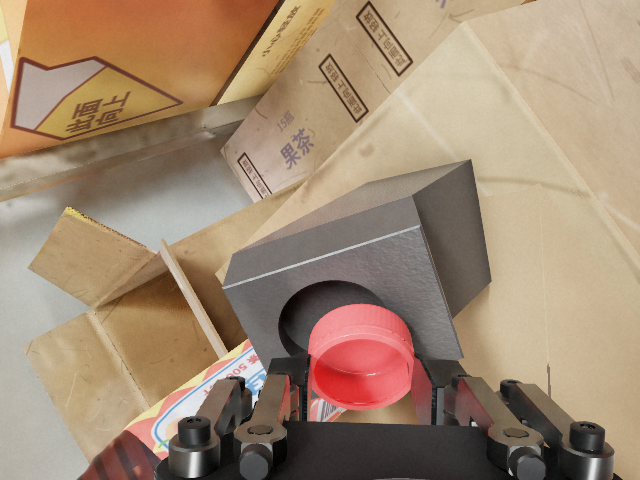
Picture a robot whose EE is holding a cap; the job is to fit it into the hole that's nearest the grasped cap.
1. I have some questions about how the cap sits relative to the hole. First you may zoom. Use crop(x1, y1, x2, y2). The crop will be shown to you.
crop(210, 160, 520, 470)
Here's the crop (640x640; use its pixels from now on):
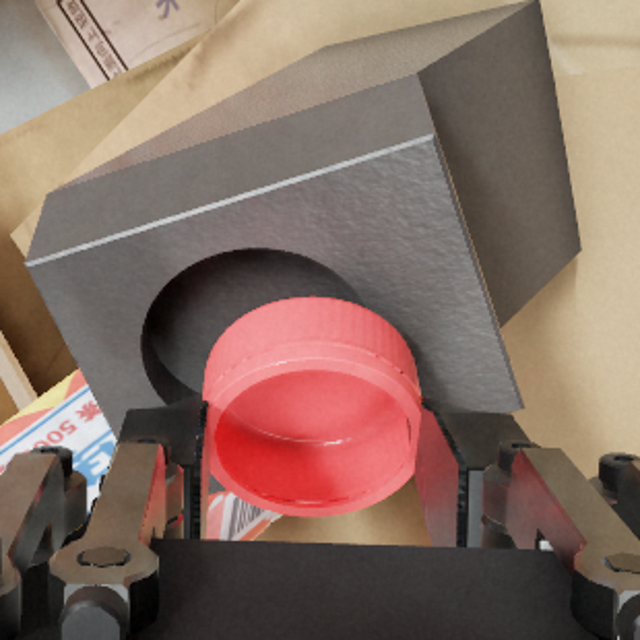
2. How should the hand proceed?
Tilt the cap's tail end 7.2 degrees toward the viewer, pivoting on its leading end. Shift the cap 10 mm to the left and 3 mm toward the viewer. Then push it straight in.
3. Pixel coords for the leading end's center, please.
(309, 371)
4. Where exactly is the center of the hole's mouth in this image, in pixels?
(257, 348)
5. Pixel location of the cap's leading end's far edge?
(311, 443)
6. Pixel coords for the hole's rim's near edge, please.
(252, 248)
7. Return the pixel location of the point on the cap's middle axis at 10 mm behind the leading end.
(311, 410)
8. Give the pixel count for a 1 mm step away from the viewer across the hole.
4.4
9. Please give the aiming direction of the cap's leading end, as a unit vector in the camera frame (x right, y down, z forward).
[0.02, -0.56, 0.83]
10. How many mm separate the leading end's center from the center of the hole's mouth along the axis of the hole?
4 mm
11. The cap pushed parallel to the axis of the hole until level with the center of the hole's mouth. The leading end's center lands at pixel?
(308, 359)
